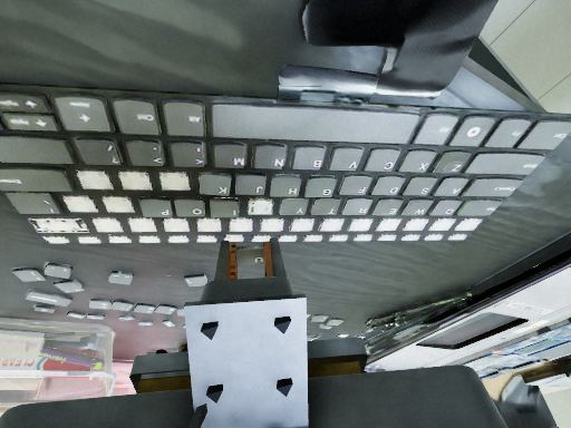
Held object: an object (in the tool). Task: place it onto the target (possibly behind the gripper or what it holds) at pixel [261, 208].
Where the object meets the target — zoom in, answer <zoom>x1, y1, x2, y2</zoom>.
<zoom>180, 160, 300, 280</zoom>
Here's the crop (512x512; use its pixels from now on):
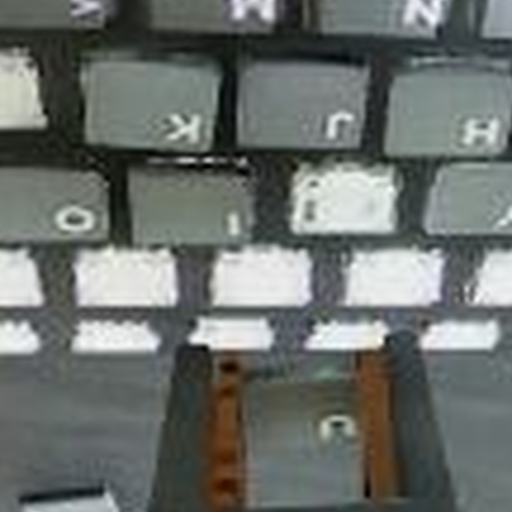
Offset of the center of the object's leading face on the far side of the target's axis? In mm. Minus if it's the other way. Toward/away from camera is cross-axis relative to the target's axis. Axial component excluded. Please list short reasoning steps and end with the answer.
Leading end at (300, 400), target at (346, 204)
Gap along the axis ≈ 32.4 mm
Pushed straight on, it lands at (293, 183)
Its miss has a component of 24.0 px closer to the camera
Scale that way ≈ 4.8 px/mm
Offset = 24.0 / 4.8 = 5.0 mm
Answer: -5.0
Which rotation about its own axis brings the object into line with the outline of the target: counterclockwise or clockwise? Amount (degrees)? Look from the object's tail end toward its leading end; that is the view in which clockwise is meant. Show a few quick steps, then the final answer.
Across its leading end, its midline runs from (234, 403) to (366, 396)
Matched to the target, that would run from (234, 401) to (366, 398)
So it's rolled about 4° counterclockwise
Answer: clockwise, 4°
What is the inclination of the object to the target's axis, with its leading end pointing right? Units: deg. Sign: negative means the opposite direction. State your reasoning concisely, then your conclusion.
Leading end at (300, 400)
10 mm back along its center line: (303, 477)
If it were straight, that would be at (303, 477)
The difference has a component of 0.3 px right
At about 8.91 px/mm, that's 0.3 / 8.91 = 0.0 mm
Its tail end leans asin(0.0 / 10) = 0° that way
Answer: 0
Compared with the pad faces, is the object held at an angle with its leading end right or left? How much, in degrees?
Hard to tell from this view: probably between 33° left and 28° right. I'd look again from closer, or from another side.
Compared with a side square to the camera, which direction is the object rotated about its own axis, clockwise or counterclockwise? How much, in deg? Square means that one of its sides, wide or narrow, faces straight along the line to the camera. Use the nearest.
0°
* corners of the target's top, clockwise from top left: (296, 171), (403, 172), (394, 235), (292, 235)
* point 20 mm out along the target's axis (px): (354, 331)
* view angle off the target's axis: 52°
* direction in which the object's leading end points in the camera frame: [-0.09, -0.80, 0.60]
